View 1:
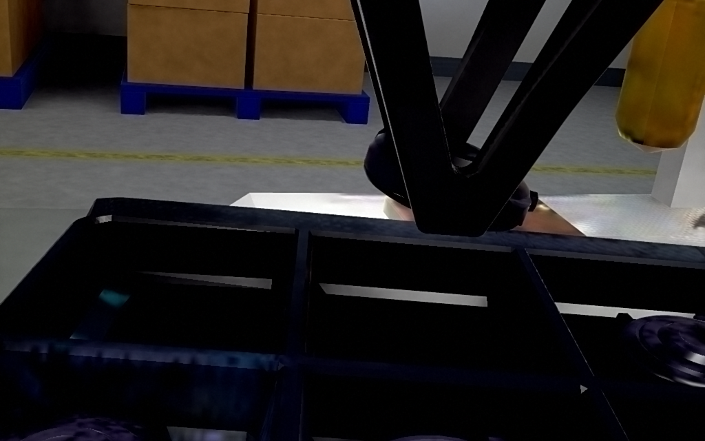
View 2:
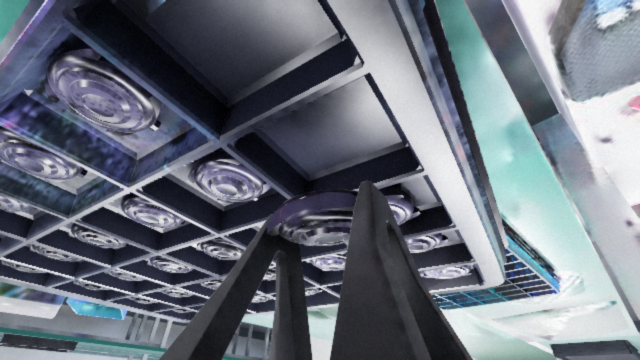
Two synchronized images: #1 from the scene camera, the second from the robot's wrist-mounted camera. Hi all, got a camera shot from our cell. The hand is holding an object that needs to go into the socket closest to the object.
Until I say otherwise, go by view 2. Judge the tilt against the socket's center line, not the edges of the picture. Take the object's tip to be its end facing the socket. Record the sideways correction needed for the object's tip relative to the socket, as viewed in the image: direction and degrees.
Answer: Right, 6.6°
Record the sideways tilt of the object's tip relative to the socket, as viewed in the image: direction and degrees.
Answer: Left, 6.6°
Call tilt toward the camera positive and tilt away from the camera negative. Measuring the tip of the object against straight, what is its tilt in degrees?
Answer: +9.4°
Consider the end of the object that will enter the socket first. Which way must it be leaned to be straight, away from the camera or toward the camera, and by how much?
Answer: Away from the camera, 9.4°
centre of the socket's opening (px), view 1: (425, 292)
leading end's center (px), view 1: (440, 196)
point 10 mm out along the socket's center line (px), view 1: (430, 256)
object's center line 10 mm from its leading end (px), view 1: (454, 157)
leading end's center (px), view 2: (326, 208)
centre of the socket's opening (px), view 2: (328, 158)
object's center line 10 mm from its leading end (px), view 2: (329, 233)
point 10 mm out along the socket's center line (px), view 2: (328, 176)
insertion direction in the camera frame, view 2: [0.04, -0.80, 0.59]
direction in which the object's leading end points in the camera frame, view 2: [-0.08, -0.89, 0.45]
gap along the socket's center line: 26.1 mm
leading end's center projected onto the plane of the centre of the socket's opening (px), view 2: (328, 158)
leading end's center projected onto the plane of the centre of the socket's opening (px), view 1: (425, 293)
